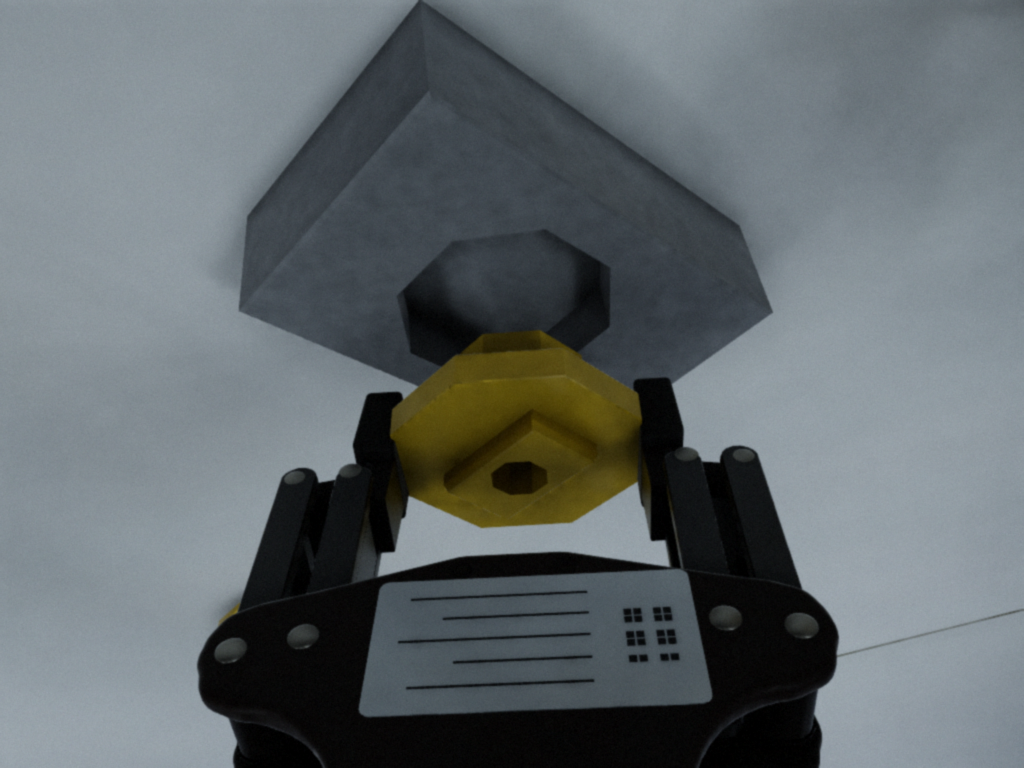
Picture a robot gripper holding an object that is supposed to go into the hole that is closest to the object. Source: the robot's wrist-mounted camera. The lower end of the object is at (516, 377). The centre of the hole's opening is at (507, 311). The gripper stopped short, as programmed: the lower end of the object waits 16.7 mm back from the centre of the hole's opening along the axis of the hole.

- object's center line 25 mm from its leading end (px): (519, 472)
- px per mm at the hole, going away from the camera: 3.1
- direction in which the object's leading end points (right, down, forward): [-0.02, -0.75, 0.66]
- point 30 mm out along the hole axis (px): (523, 420)
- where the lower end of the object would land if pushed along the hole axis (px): (507, 319)
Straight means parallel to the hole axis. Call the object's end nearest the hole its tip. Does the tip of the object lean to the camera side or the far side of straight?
It leans to the far side, by 4°.
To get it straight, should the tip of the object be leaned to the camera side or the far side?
Lean it 4° to the camera side.
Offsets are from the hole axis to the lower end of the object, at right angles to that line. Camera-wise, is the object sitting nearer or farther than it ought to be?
farther
